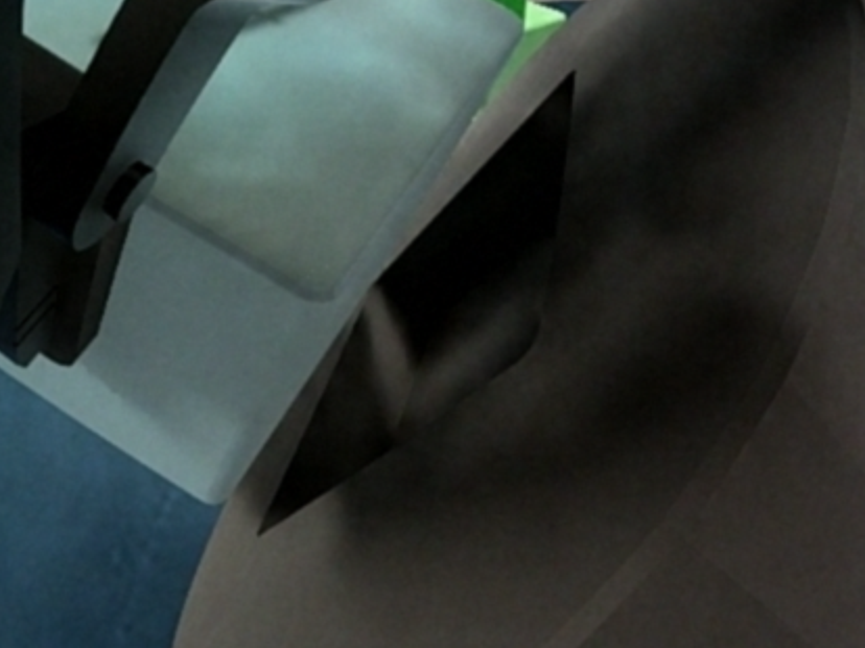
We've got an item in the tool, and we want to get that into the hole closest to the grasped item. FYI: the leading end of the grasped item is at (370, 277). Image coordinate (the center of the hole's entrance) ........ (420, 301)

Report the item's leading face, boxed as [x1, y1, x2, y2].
[219, 22, 532, 512]

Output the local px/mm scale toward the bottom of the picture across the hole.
5.9

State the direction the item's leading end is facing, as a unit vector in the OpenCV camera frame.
[0.84, 0.55, -0.04]

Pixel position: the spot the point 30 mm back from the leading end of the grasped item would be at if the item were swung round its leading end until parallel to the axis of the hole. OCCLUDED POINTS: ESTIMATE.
(210, 172)

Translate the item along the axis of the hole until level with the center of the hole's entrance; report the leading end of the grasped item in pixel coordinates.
(422, 313)

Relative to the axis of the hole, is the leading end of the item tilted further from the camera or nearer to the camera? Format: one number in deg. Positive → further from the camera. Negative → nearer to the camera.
-10

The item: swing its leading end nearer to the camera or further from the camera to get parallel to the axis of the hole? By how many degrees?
further, 10 degrees

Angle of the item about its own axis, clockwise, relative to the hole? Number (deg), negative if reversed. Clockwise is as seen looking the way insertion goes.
7

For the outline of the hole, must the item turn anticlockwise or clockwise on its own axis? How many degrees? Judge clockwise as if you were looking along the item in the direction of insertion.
anticlockwise, 7 degrees

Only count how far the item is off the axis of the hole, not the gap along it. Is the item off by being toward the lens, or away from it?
Toward the lens, 6.0 mm.

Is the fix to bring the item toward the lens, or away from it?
Away from the lens, 6.0 mm.
